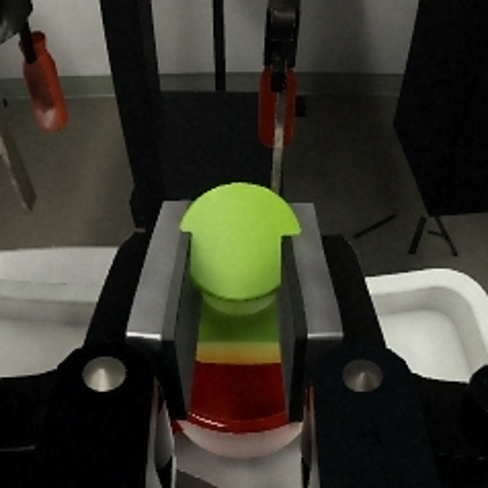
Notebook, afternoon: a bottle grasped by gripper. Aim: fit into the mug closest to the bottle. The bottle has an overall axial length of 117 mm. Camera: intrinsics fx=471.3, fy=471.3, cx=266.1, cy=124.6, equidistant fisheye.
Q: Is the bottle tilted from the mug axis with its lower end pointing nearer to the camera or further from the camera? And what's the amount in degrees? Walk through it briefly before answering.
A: Lower end at (242, 329)
50 mm back along its center line: (241, 308)
If it were straight, that would be at (240, 258)
The difference has a component of 45.0 px nearer to the camera
At about 2.69 px/mm, that's 45.0 / 2.69 = 16.7 mm
Its back end leans asin(16.7 / 50) = 20° that way, so its lower end points further from the camera
Answer: Further, 20°
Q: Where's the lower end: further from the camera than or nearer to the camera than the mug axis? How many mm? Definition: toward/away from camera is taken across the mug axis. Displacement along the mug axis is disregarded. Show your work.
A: Lower end at (242, 329), mug at (240, 327)
Gap along the axis ≈ 6.2 mm
Pushed straight in, it lands at (242, 336)
Its miss has a component of 9.0 px nearer to the camera
Scale that way ≈ 2.1 px/mm
Offset = 9.0 / 2.1 = 4.3 mm
Answer: Nearer, 4.3 mm
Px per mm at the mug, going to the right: 2.4
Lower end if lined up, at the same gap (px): (240, 320)
